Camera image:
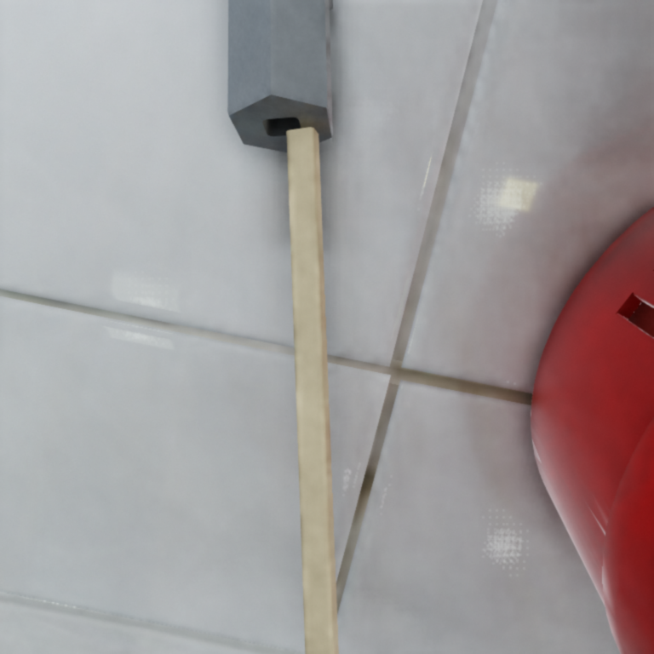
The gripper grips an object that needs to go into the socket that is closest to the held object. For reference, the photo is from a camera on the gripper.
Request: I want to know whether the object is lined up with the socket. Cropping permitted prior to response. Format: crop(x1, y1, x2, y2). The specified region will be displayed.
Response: crop(200, 60, 430, 290)
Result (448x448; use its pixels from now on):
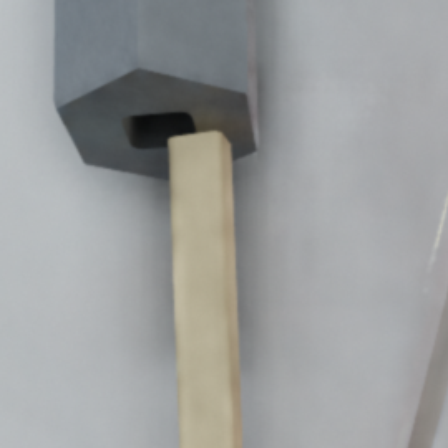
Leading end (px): (200, 142)
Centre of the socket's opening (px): (160, 131)
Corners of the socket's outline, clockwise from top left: (118, 116), (190, 111), (200, 144), (132, 149)
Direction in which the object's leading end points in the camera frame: [-0.04, -1.00, 0.00]
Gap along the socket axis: 1.2 mm
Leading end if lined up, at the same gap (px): (160, 145)
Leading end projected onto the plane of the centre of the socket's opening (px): (199, 128)

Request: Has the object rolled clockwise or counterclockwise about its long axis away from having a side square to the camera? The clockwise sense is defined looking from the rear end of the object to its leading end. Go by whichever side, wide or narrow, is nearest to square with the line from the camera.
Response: Counterclockwise

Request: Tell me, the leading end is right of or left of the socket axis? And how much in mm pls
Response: Right, 3.1 mm

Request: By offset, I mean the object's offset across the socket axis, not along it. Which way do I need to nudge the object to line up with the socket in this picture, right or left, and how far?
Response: Left, 3.1 mm

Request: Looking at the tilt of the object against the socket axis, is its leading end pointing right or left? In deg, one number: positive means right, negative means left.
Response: -1

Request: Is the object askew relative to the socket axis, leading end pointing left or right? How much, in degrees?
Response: Left, 1°

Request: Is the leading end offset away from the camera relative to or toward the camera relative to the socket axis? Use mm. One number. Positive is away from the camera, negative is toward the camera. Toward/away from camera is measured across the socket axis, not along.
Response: -0.4

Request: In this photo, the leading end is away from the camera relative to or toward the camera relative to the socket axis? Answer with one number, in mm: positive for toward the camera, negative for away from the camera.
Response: 0.4

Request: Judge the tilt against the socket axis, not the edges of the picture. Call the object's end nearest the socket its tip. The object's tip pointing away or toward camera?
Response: toward

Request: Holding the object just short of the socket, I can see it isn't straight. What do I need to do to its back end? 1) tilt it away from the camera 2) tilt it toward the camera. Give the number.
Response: 2
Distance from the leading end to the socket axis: 3.1 mm
